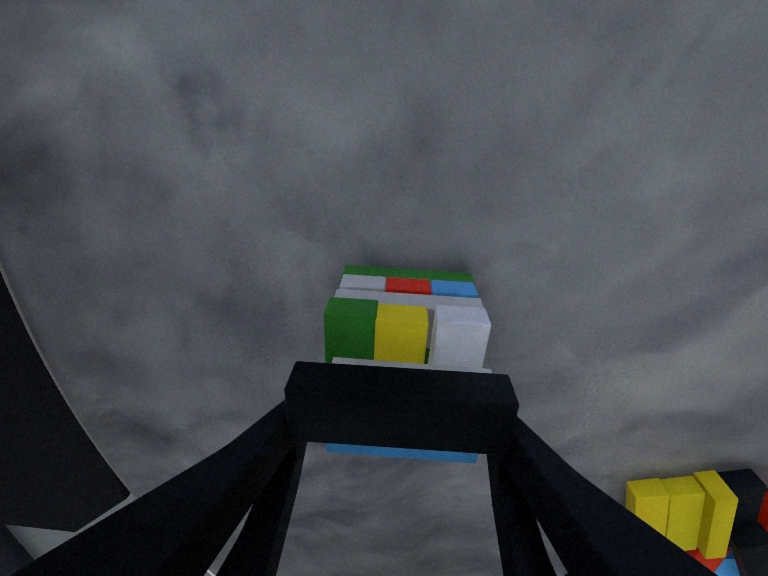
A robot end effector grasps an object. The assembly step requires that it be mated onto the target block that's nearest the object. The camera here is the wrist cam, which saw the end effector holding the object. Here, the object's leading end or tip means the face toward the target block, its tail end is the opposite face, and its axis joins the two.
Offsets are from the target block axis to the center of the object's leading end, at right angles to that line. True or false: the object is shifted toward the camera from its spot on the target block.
True
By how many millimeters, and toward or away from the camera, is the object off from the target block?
3.0 mm toward the camera.
